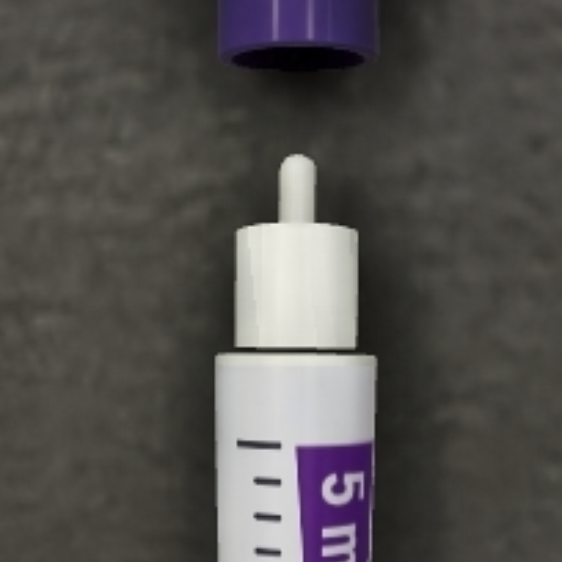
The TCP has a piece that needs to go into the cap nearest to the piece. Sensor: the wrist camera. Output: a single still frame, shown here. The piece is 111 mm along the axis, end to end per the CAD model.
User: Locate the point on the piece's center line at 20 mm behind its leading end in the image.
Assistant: [296, 358]
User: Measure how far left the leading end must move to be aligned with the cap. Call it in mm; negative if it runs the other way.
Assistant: -0.1
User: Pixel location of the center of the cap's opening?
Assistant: [298, 59]
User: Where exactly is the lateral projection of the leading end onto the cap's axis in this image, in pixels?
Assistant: [298, 156]
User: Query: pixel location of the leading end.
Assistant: [297, 154]
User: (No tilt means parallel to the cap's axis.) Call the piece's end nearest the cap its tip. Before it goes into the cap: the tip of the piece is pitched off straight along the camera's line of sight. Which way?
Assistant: Away from the lens
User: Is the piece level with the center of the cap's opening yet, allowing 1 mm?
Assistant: no
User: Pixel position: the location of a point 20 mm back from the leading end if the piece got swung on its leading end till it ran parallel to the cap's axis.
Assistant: [298, 355]
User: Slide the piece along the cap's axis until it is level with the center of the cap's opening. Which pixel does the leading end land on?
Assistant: [297, 56]
